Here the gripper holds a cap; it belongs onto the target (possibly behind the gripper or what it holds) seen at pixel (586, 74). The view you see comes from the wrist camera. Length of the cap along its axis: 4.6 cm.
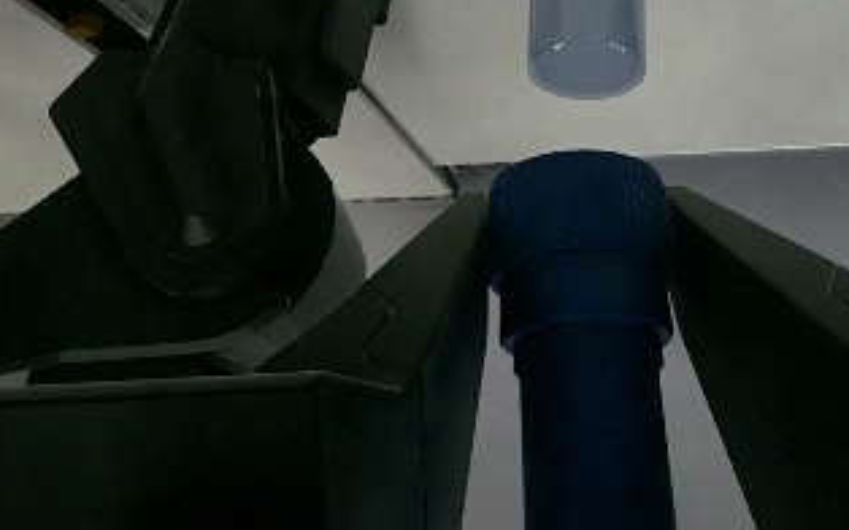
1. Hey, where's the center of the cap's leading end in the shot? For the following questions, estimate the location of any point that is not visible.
(575, 191)
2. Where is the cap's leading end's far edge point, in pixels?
(576, 227)
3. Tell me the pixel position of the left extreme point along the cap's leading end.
(487, 195)
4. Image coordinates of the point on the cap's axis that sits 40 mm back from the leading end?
(599, 512)
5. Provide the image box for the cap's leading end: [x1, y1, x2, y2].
[487, 147, 664, 227]
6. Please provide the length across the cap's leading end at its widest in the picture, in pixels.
177 px
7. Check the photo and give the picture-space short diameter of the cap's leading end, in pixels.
79 px
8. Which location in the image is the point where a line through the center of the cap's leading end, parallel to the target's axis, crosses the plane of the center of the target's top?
(576, 83)
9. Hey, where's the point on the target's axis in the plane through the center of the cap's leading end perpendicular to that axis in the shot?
(586, 184)
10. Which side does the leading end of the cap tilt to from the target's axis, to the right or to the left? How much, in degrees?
left, 5°
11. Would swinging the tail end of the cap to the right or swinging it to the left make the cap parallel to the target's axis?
left
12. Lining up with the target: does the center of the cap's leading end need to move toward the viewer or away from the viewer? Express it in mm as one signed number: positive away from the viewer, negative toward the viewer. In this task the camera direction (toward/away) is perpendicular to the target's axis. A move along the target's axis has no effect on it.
-3
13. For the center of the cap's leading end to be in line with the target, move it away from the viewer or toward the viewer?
toward
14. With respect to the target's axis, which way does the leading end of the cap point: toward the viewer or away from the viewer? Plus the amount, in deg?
away, 5°
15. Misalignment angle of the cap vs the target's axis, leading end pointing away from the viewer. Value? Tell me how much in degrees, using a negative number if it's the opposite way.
5
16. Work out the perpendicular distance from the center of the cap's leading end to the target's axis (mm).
4 mm
